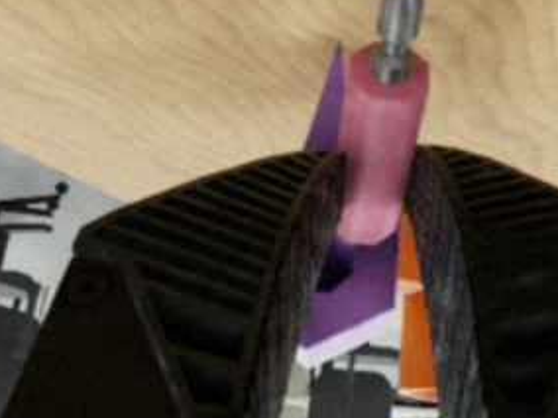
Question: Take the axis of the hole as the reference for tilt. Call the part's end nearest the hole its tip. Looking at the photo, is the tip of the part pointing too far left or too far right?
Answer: It's pointing too far left.
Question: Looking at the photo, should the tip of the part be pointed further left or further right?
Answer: It should be pointed further right.
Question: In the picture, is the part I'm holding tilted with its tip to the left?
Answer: Yes
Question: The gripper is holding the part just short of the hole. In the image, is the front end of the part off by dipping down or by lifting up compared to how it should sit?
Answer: down
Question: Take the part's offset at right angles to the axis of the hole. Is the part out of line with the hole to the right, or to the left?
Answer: right
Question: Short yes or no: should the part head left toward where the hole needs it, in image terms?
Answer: Yes
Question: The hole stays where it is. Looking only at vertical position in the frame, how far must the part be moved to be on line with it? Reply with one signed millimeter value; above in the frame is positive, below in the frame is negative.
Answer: -6 mm
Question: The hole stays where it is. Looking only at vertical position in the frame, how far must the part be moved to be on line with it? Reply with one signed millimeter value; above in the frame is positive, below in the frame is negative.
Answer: -6 mm
